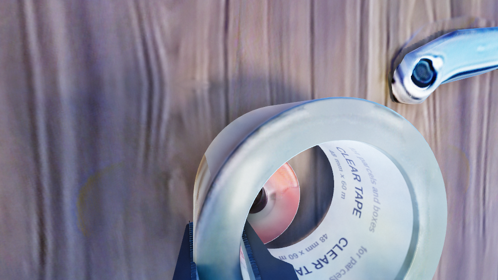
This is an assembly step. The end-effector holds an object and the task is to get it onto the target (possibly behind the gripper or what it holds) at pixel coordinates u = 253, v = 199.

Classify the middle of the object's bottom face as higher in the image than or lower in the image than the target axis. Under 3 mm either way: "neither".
higher
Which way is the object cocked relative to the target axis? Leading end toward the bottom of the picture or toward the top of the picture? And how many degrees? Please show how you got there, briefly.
Leading end at (280, 191)
50 mm back along its center line: (320, 224)
If it were straight, that would be at (319, 223)
The difference has a component of 1.3 px toward the bottom of the picture
At about 2.07 px/mm, that's 1.3 / 2.07 = 0.6 mm
Its tail end leans asin(0.6 / 50) = 1° that way, so its leading end points toward the top of the picture
Answer: up, 1°
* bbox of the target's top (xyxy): [202, 149, 300, 247]
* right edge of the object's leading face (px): (354, 185)
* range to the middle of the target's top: 15.9 cm
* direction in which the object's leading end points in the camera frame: [-0.23, -0.10, 0.97]
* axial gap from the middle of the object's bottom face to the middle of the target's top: 2.6 mm
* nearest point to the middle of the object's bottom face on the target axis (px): (254, 200)
